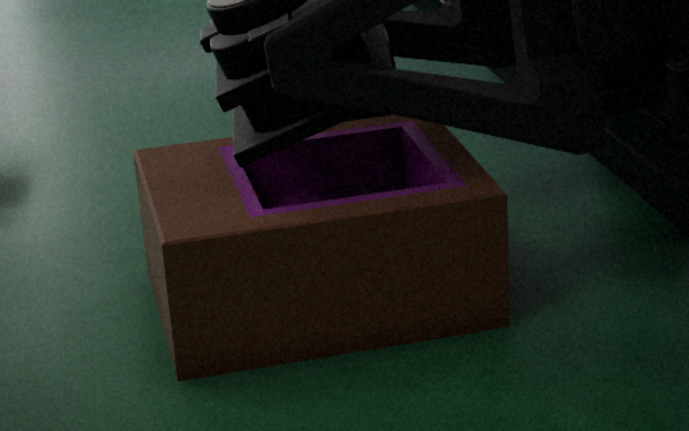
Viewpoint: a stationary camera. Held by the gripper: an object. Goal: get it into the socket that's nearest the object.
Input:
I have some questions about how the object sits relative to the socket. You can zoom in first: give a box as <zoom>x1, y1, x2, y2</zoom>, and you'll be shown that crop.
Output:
<zoom>190, 0, 610, 420</zoom>
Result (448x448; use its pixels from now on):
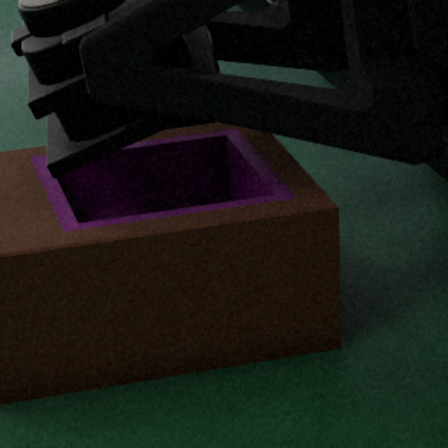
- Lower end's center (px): (135, 105)
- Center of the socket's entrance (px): (156, 176)
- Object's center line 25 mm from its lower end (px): (90, 16)
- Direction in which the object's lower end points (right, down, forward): [0.41, 0.79, 0.45]
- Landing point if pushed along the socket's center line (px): (140, 174)
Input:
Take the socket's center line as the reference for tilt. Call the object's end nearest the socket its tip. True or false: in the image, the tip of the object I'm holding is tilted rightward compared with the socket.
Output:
True
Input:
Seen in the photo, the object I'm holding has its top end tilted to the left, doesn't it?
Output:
Yes
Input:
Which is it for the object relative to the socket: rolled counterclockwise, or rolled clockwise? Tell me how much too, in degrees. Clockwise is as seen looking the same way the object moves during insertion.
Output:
Clockwise, 10°
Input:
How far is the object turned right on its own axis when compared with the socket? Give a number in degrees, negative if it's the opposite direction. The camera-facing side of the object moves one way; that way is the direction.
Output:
-10
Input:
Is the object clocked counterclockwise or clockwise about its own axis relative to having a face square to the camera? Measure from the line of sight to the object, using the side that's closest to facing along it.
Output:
Clockwise
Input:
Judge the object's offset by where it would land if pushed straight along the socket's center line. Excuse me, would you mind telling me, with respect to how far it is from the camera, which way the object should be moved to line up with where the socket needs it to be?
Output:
Nearer the camera
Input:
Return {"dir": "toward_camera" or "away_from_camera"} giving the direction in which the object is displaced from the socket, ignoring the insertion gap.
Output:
{"dir": "away_from_camera"}
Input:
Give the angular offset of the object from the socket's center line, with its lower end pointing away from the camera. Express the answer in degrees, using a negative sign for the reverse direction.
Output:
+5
